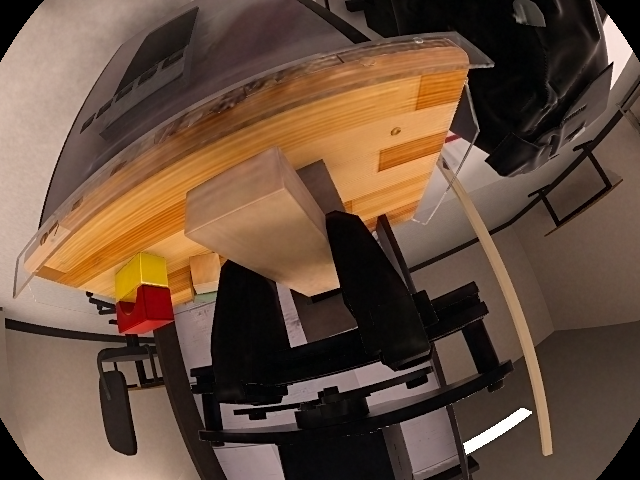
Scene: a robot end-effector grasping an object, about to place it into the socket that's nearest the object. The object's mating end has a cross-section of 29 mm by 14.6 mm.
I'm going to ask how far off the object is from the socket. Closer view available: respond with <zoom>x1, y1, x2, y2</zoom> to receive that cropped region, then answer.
<zoom>220, 150, 440, 370</zoom>
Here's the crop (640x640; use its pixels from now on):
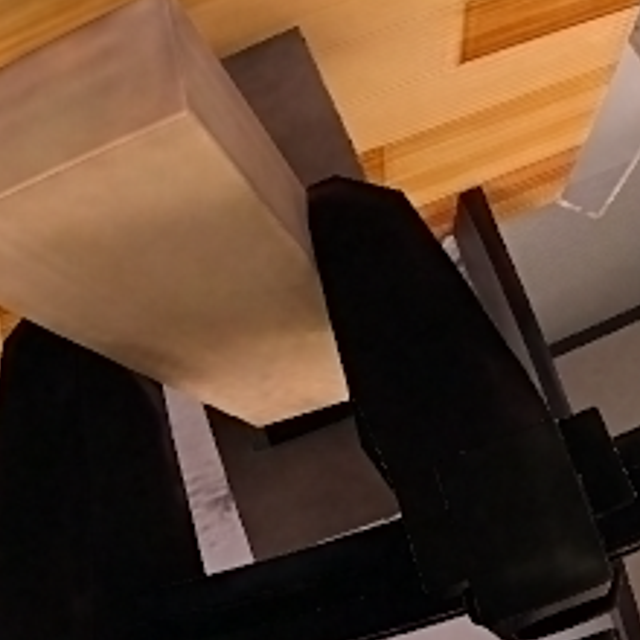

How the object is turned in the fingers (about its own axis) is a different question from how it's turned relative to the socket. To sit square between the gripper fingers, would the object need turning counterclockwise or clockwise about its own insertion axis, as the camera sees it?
Counterclockwise

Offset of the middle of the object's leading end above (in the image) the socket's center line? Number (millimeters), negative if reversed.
+2.5

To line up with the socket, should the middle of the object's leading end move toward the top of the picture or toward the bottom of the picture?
down

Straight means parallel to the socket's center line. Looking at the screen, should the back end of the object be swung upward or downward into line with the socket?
downward

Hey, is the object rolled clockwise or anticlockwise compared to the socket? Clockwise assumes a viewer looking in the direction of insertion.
clockwise

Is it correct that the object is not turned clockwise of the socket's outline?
No

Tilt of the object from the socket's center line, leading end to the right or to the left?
right

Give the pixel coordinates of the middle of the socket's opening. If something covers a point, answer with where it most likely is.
[315, 384]

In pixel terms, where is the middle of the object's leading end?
[321, 370]

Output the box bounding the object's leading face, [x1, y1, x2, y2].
[242, 310, 406, 428]

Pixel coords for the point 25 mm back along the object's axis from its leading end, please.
[278, 337]

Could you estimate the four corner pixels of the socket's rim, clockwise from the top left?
[228, 374], [375, 315], [406, 394], [254, 453]

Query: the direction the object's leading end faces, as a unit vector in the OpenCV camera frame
[0.30, 0.34, 0.89]

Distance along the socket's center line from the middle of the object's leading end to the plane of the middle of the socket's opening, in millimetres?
Can't tell exactly from nearly end-on: about 0 to 15 mm. A side view would help.

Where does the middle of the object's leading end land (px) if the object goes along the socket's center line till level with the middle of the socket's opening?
[323, 371]

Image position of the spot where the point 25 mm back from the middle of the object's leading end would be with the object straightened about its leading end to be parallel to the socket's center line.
[290, 344]

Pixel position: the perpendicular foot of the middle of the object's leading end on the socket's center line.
[313, 383]
